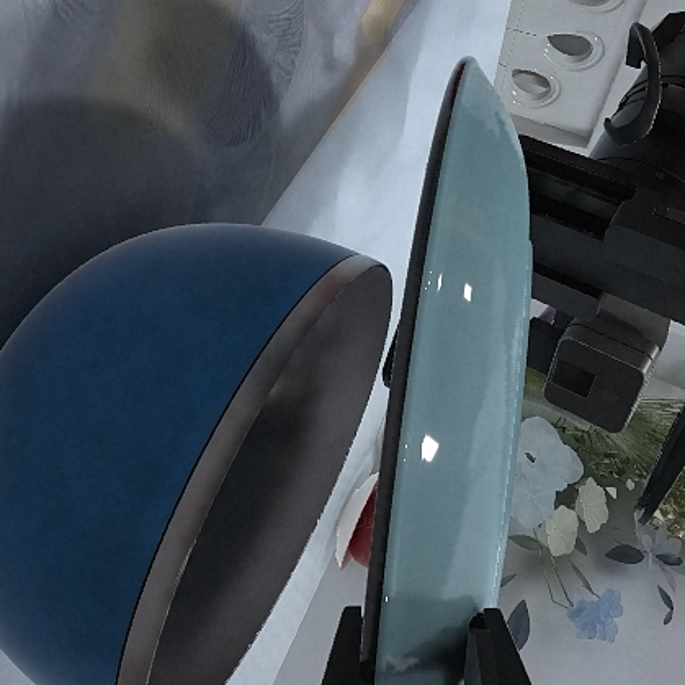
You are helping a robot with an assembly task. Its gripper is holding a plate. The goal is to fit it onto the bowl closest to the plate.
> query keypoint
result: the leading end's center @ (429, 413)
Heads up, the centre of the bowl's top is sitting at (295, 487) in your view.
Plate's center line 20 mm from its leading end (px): (504, 423)
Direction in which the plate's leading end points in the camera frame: [-0.99, -0.11, 0.09]
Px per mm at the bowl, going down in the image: 4.1
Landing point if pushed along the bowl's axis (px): (347, 379)
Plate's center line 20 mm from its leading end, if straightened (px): (499, 443)
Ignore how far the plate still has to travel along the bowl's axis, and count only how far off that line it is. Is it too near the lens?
No
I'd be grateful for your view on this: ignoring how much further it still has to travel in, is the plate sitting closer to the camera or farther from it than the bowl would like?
farther
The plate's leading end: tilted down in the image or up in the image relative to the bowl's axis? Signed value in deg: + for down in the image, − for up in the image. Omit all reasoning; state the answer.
15
